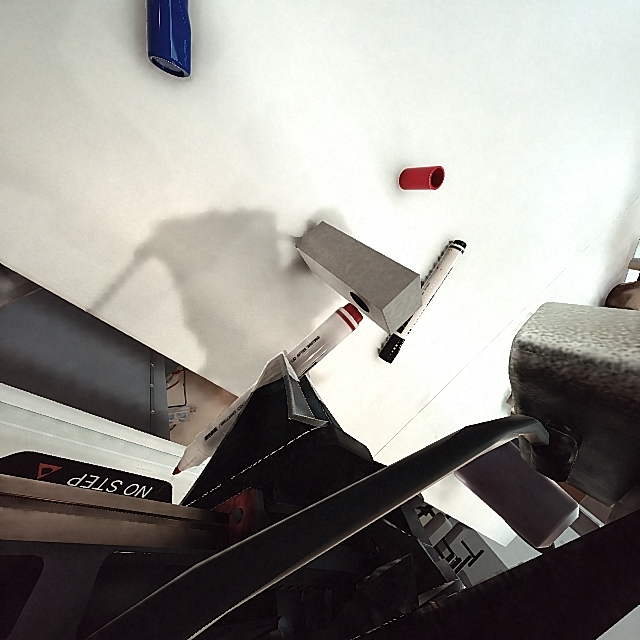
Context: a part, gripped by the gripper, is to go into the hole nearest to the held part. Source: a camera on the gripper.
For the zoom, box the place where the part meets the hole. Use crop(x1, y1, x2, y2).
crop(290, 250, 410, 370)
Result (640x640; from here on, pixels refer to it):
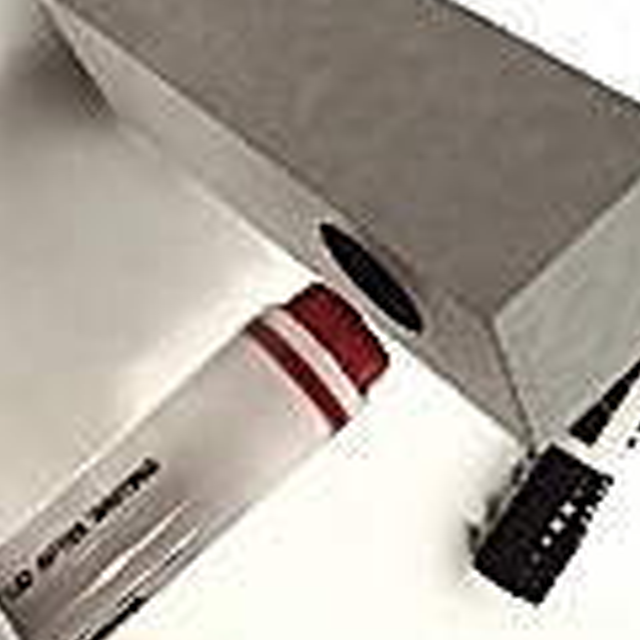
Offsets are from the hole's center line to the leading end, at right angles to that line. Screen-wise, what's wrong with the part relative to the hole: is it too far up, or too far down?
It's too far down on the screen.
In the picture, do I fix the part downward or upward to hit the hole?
Fix it upward in the picture.
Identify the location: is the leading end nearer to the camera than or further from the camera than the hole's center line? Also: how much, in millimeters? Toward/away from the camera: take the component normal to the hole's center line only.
Hard to tell from this view: probably between 4.0 mm nearer and 8.0 mm further. A closer look or another angle would help.
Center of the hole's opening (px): x=370, y=278
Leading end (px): x=355, y=323
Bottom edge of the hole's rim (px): x=422, y=332
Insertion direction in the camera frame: [0.73, -0.68, 0.05]
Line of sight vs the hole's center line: 78 degrees
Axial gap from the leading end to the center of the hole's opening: 5.0 mm
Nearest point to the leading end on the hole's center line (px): x=337, y=309
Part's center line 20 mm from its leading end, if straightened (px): x=219, y=450
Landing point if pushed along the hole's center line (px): x=389, y=291
